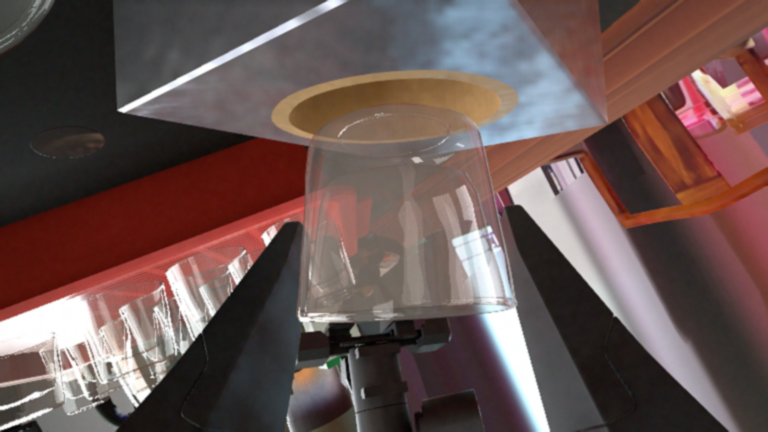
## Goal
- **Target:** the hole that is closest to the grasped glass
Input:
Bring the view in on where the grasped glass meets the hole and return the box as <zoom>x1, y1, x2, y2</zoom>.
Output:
<zoom>210, 0, 570, 360</zoom>
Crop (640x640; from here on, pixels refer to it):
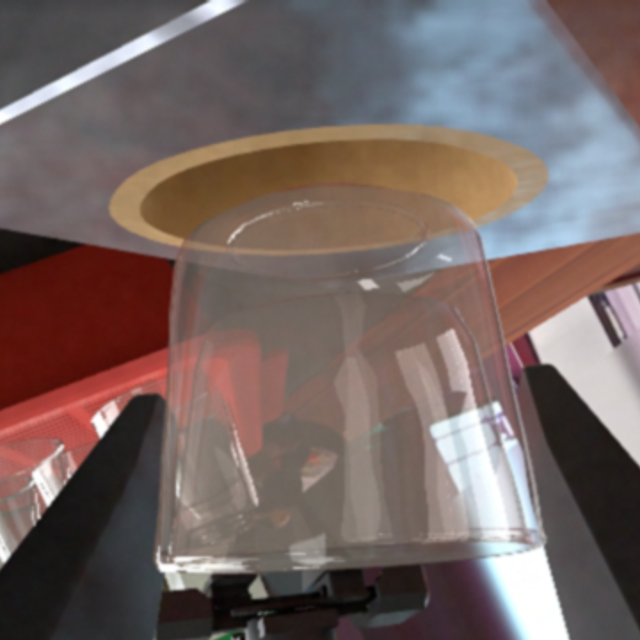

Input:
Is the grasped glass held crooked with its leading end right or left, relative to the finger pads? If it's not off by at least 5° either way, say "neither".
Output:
neither

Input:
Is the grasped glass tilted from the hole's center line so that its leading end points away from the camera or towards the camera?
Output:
away

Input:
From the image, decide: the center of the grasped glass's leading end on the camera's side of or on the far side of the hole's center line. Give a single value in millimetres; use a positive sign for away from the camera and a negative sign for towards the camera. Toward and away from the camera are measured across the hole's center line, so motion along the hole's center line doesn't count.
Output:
3

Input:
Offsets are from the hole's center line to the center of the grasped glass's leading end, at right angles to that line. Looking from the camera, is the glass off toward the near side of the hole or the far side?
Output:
Far side
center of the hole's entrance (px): (327, 208)
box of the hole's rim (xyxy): [139, 139, 517, 250]
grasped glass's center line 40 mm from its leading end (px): (344, 502)
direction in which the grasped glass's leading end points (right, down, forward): [-0.04, -0.98, 0.19]
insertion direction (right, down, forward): [-0.06, -1.00, 0.03]
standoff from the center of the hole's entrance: 4 mm
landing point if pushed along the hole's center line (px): (328, 213)
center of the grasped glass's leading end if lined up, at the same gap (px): (329, 236)
